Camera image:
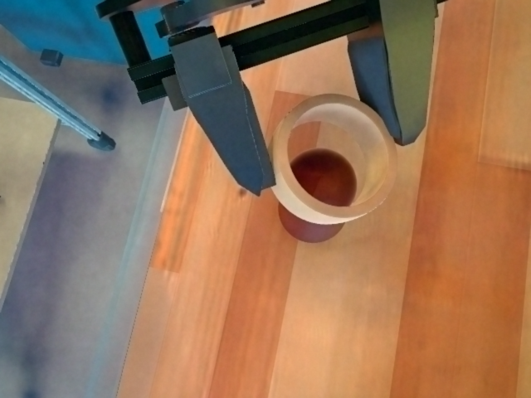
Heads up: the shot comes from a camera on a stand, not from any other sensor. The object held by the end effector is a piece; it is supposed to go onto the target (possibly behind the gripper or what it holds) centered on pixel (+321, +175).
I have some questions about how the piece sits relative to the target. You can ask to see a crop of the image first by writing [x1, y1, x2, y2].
[210, 100, 380, 270]
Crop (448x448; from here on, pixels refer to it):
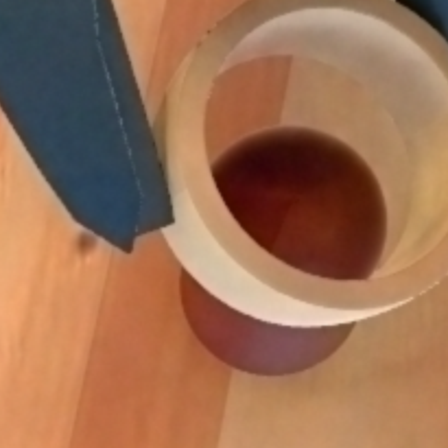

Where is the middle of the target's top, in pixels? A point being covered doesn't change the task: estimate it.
[294, 197]

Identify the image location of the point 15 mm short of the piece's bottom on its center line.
[340, 141]

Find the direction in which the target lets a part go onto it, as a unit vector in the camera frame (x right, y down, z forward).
[0.07, 0.20, 0.98]

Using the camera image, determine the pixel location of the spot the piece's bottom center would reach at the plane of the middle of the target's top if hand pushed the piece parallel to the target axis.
[290, 193]

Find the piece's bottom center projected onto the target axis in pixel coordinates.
[299, 178]

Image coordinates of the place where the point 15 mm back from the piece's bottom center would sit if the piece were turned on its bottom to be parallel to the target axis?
[304, 139]

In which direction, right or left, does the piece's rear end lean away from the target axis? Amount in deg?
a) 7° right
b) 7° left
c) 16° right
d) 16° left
c

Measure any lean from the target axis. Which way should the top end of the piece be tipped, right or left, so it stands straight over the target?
It should be tipped left.

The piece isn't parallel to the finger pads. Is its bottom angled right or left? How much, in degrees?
Left, 13°

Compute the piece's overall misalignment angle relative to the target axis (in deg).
17°
